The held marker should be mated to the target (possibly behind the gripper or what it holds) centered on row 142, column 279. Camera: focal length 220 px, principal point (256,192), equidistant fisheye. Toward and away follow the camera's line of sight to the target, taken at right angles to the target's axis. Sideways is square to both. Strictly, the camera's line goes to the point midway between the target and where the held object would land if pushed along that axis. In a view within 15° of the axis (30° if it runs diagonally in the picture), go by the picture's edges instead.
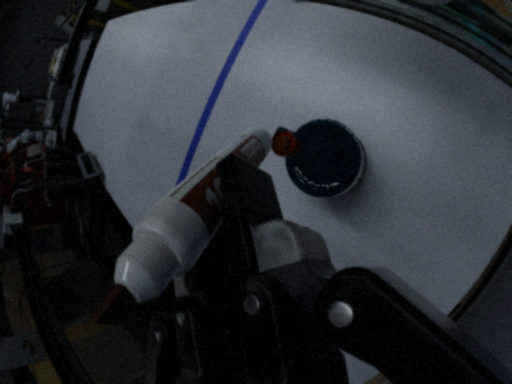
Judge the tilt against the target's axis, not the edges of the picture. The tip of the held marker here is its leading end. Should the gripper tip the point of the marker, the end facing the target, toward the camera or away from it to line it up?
Toward the camera

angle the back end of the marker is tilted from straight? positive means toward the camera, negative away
+20°

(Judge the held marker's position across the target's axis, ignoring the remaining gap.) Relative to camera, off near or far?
Far

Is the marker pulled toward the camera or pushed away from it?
pushed

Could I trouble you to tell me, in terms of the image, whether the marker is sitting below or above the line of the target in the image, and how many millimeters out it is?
Below, 3.4 mm

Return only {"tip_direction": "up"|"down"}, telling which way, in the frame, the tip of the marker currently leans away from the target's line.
{"tip_direction": "up"}
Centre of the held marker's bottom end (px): (257,141)
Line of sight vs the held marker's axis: 22°
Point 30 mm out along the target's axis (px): (257,135)
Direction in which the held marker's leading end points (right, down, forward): [0.26, -0.47, 0.84]
